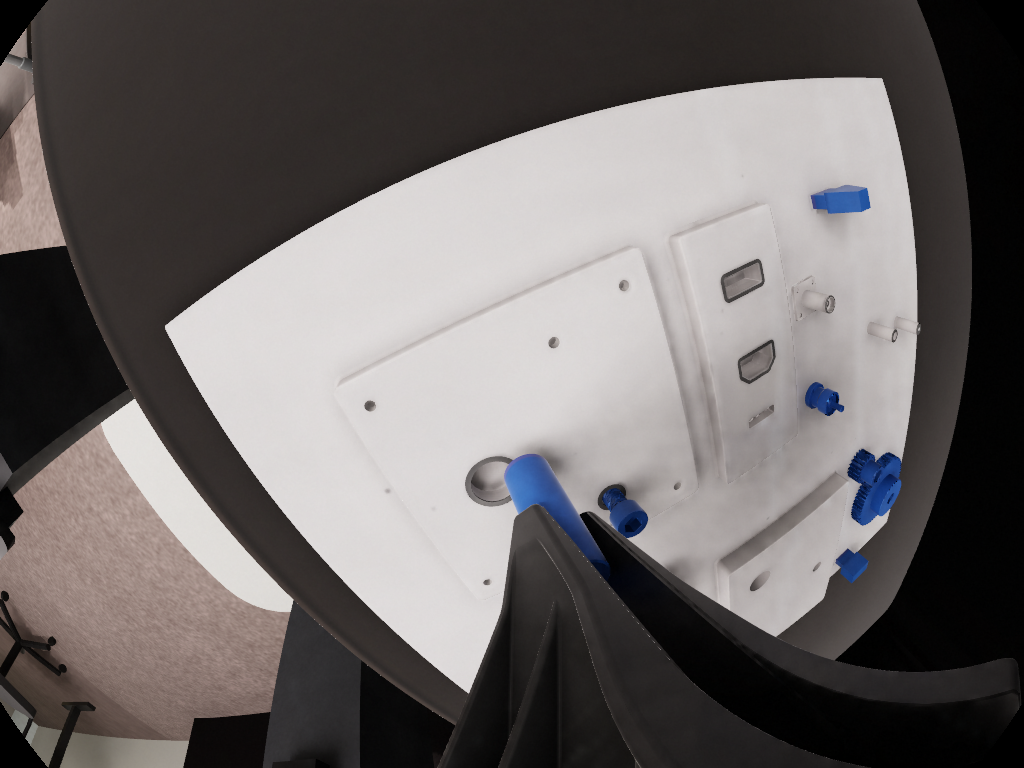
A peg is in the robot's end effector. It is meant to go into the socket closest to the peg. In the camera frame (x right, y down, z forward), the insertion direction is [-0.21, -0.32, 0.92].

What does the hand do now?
Swing the peg's back end 5° toward the camera, pivoting on its leading end. Shift the peg 11.3 mm left and 3.7 mm away from the camera. Then push it straight in.

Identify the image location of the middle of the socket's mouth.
(494, 482)

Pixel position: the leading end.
(526, 472)

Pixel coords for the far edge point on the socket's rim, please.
(502, 500)

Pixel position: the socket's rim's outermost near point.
(486, 463)

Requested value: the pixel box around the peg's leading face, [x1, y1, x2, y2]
[503, 452, 548, 491]

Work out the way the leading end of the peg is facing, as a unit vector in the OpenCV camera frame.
[-0.25, -0.39, 0.88]

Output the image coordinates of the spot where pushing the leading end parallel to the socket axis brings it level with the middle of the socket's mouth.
(521, 462)

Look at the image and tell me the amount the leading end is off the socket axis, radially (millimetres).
11.9 mm
